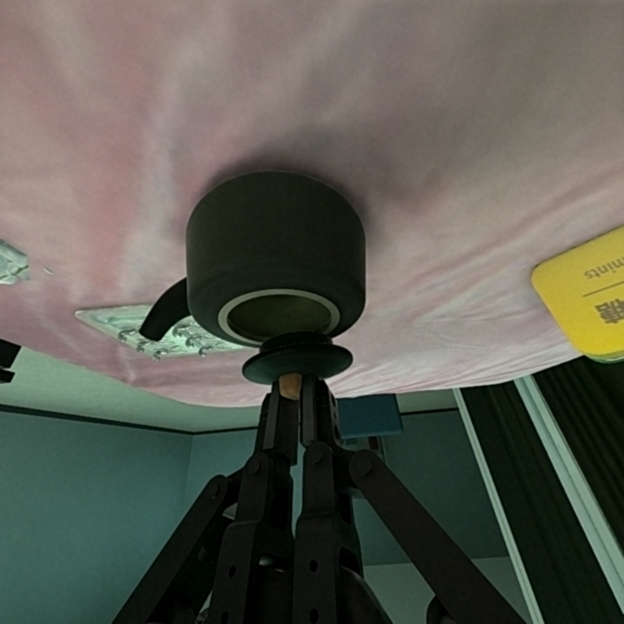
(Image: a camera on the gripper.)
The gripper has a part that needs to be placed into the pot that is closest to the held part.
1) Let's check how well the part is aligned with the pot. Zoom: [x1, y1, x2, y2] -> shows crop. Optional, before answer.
[170, 230, 390, 450]
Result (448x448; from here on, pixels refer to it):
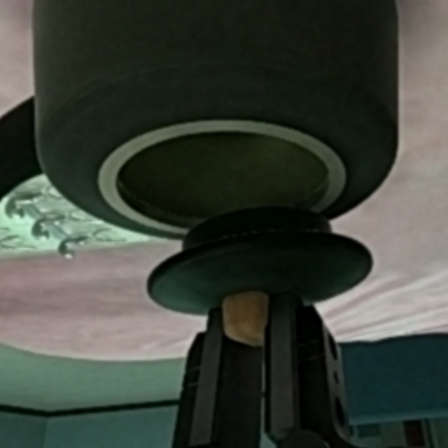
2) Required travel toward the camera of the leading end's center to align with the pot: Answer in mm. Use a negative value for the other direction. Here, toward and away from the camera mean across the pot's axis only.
24.6
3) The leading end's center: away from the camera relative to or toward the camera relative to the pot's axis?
away
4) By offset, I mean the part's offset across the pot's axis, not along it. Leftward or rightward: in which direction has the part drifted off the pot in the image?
Rightward
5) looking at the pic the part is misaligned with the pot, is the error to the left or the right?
to the right
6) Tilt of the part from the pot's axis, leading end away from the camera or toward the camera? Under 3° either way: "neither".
neither
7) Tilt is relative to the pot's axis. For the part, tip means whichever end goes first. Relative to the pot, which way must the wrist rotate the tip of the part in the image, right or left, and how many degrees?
Right, 3 degrees
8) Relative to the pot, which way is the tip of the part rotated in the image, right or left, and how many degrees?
Left, 3 degrees
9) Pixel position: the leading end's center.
(257, 239)
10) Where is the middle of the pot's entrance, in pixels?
(226, 190)
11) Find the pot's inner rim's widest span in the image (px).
215 px
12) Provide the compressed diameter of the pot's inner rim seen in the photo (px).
99 px
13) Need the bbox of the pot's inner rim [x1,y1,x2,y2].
[115, 131, 330, 231]
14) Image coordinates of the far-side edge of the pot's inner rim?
(229, 231)
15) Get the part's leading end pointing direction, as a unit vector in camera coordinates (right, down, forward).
[-0.13, -0.86, 0.50]
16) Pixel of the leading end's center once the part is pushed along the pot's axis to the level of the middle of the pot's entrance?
(257, 229)
